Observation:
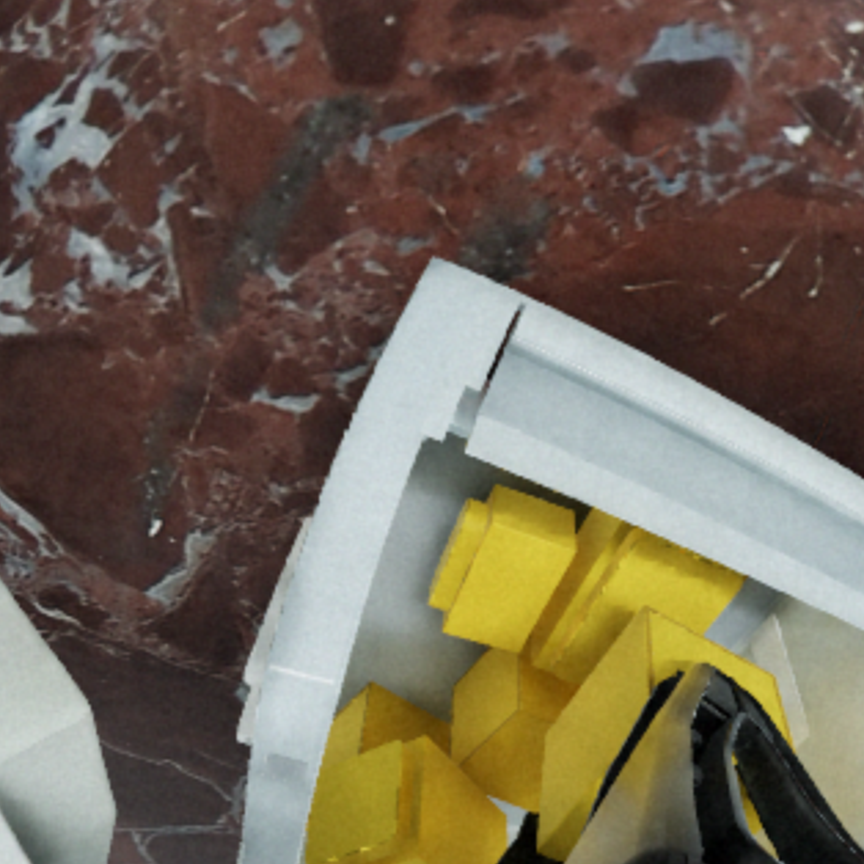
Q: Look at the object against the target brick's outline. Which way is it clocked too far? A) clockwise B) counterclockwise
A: A

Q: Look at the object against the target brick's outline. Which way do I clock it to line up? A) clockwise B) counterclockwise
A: B

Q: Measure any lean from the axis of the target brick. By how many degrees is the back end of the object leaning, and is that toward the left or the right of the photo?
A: 4°, toward the left.

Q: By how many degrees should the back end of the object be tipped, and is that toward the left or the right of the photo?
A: 4°, toward the right.

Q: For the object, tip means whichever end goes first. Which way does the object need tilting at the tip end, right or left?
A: Left

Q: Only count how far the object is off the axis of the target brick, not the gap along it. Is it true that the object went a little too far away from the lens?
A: Yes

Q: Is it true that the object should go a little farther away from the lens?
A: No

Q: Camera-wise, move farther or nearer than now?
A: Nearer

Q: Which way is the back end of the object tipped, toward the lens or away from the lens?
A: Toward the lens

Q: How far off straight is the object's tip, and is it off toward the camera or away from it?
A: 9°, away from the camera

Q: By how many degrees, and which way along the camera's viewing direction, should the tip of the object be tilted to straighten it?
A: 9° toward the camera
